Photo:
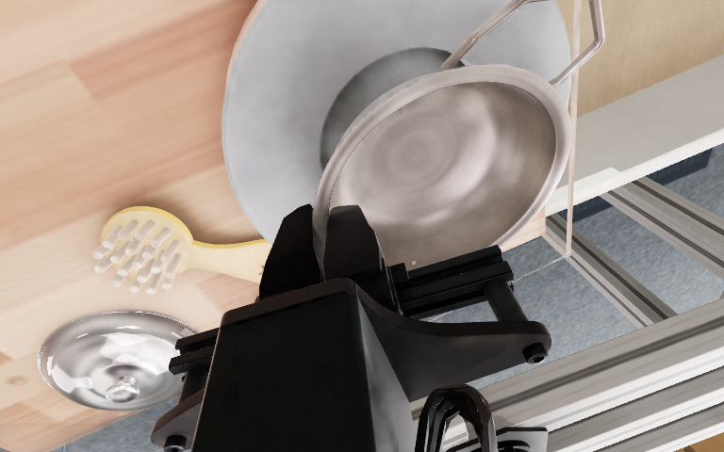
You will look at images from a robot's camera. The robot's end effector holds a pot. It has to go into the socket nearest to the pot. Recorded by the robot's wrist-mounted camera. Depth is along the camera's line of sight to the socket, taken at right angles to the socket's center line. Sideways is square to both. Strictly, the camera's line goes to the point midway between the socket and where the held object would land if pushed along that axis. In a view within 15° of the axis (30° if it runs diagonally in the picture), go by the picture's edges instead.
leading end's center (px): (415, 155)
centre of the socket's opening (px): (410, 147)
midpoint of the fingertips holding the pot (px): (331, 230)
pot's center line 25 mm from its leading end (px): (440, 192)
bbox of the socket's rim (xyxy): [319, 47, 495, 224]
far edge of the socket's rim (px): (456, 199)
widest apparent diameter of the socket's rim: 191 px
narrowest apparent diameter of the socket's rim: 160 px
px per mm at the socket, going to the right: 2.4
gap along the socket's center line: 6.0 mm
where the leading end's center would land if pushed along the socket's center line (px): (410, 149)
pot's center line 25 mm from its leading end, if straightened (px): (441, 183)
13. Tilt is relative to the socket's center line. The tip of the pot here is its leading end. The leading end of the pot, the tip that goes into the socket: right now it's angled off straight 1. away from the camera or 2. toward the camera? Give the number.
2
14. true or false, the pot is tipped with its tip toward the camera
true
